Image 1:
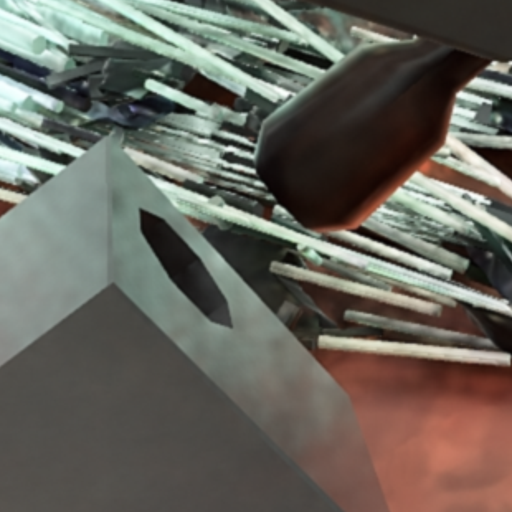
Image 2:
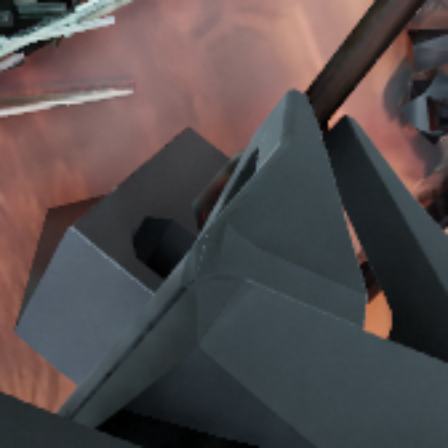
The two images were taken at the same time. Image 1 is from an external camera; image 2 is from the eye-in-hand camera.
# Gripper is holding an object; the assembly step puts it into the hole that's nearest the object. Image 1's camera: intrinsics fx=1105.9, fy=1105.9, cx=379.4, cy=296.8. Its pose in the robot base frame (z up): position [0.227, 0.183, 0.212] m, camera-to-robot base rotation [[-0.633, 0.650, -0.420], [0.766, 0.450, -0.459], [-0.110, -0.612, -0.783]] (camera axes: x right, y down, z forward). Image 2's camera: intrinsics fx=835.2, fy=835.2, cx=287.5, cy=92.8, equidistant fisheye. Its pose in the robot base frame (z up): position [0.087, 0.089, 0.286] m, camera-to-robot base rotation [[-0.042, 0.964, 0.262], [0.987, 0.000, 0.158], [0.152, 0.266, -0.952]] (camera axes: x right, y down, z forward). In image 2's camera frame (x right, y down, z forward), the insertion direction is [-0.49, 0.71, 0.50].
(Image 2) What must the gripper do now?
Swing the object's tail end 6° to the far side, pivoting on its leading end. Shift the object 7.5 mm left and 3.8 mm to the far side. Then push it straight in.
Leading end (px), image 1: x=285, y=196
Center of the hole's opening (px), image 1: x=186, y=268
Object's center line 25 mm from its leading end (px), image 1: x=436, y=65
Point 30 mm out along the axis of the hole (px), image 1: x=362, y=136
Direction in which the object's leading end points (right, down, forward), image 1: [-0.76, 0.62, 0.20]
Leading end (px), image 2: x=220, y=228
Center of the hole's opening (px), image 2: x=168, y=248
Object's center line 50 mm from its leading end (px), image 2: x=333, y=85
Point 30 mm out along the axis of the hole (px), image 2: x=222, y=167
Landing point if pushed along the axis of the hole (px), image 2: x=187, y=274
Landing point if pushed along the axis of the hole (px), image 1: x=174, y=278
